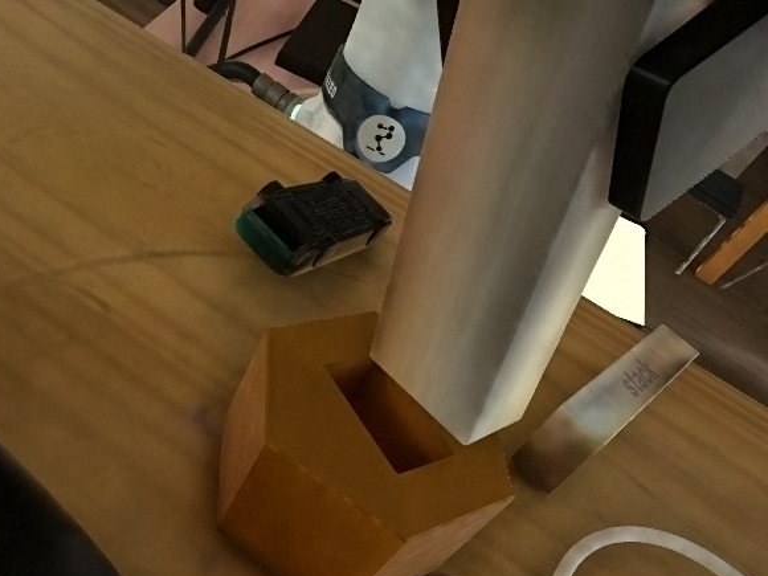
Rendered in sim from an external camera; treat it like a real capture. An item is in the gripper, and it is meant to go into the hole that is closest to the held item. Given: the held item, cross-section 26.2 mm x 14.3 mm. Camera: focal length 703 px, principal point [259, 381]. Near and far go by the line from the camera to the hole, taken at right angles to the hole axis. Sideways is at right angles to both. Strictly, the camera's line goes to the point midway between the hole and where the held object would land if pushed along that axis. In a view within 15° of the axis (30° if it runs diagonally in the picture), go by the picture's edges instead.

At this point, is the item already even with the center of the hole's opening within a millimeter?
No
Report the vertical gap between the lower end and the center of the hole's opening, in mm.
16.3 mm
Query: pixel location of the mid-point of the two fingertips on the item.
[533, 103]
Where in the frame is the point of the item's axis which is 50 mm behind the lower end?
[539, 118]
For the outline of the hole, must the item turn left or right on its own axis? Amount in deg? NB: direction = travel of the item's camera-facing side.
Left, 2°
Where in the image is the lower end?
[441, 387]
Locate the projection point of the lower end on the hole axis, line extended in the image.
[426, 357]
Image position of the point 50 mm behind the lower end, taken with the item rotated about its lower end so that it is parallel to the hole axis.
[629, 151]
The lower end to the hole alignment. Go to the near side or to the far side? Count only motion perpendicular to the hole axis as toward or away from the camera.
Far side
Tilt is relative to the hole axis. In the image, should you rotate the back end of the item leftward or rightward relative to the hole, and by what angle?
Rightward, 14°
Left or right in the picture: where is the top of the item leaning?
Left
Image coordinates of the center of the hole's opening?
[388, 409]
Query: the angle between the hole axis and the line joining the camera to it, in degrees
49°
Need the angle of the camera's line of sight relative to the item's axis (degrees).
50°
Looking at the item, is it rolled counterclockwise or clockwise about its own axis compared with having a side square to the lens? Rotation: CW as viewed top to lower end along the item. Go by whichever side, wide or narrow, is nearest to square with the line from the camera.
Clockwise
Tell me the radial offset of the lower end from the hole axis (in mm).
7.3 mm
